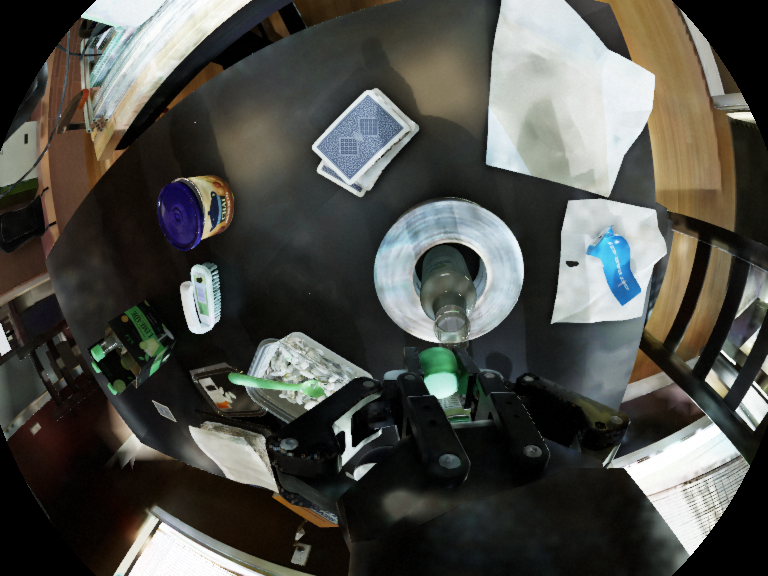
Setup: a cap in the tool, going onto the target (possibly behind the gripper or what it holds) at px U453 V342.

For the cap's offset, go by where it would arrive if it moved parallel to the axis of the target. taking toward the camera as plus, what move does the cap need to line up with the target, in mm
+3.5 mm
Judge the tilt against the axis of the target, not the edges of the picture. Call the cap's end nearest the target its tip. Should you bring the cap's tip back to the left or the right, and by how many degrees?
The right, 8°
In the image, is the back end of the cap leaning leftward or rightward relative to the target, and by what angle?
Rightward, 8°
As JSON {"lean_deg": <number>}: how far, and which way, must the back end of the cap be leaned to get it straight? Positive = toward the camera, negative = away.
{"lean_deg": 8}
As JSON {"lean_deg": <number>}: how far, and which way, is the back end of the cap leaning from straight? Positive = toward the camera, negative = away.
{"lean_deg": -8}
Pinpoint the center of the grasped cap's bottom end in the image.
[434, 362]
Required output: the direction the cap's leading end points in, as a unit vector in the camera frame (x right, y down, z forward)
[0.01, -0.48, 0.88]
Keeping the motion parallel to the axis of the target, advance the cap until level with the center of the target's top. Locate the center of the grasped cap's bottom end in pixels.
[434, 348]
